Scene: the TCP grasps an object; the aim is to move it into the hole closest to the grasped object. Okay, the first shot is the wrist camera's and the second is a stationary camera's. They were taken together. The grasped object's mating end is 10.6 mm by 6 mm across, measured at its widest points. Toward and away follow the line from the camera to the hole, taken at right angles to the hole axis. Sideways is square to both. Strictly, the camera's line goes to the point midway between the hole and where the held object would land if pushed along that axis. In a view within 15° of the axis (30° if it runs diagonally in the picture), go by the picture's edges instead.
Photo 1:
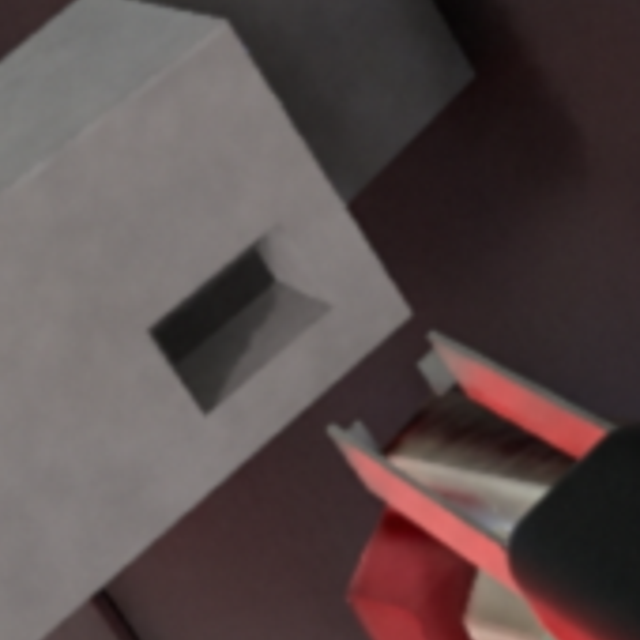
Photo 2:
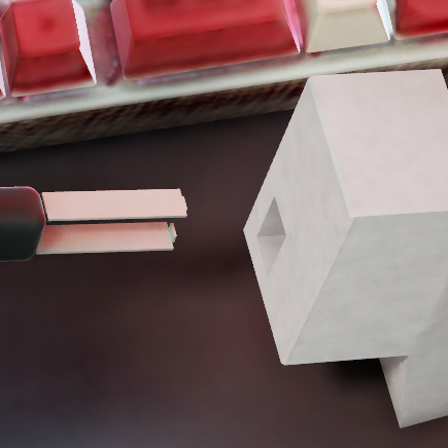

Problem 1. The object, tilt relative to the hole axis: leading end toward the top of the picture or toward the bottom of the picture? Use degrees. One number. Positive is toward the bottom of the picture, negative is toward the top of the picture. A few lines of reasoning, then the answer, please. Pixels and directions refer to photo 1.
Leading end at (398, 407)
20 mm back along its center line: (532, 490)
If it were straight, that would be at (536, 478)
The difference has a component of 11.8 px toward the bottom of the picture
At about 15.72 px/mm, that's 11.8 / 15.72 = 0.8 mm
Its back end leans asin(0.8 / 20) = 2° that way, so its leading end points toward the top of the picture
=> -2
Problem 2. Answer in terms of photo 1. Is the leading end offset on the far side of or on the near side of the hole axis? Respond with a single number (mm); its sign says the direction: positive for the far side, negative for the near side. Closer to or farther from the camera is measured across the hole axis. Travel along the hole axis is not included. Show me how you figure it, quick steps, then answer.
Photo 1: leading end at (398, 407), hole at (242, 318)
Photo 2: leading end at (179, 219), hole at (271, 236)
Let g be the gap along the axis, d the offset away from photo 1's camera, and s the offset downward in photo 1
s ≈ 0.6 mm
In photo 1 it looks 13.2 mm out along the axis: 0.44 g + 0.9 d = 13.2
In photo 2 it looks 16.5 mm out along the axis: 0.94 g + 0.29 d - 0.17 s = 16.5
Solving: g = 15.5 mm, d = 7.1 mm
=> +7.1
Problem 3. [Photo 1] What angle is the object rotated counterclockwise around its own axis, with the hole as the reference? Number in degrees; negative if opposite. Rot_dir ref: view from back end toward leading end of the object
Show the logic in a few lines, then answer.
Across its leading end, its midline runs from (344, 457) to (449, 358)
Matched to the hole, that would run from (343, 454) to (451, 360)
So it's rolled about 2° counterclockwise
=> +2
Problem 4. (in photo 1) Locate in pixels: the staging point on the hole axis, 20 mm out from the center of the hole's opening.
(353, 374)
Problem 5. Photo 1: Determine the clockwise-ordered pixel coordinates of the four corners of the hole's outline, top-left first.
(146, 330), (279, 220), (334, 306), (205, 417)
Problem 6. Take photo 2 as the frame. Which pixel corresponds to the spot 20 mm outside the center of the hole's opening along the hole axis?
(166, 243)
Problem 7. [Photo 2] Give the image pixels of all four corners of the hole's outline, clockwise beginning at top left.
(274, 195), (286, 235), (267, 276), (256, 237)
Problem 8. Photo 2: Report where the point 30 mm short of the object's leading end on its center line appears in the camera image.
(20, 224)
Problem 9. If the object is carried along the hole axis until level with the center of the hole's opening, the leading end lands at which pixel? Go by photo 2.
(259, 214)
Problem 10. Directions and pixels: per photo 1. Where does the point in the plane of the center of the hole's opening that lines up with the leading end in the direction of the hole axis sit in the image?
(310, 361)
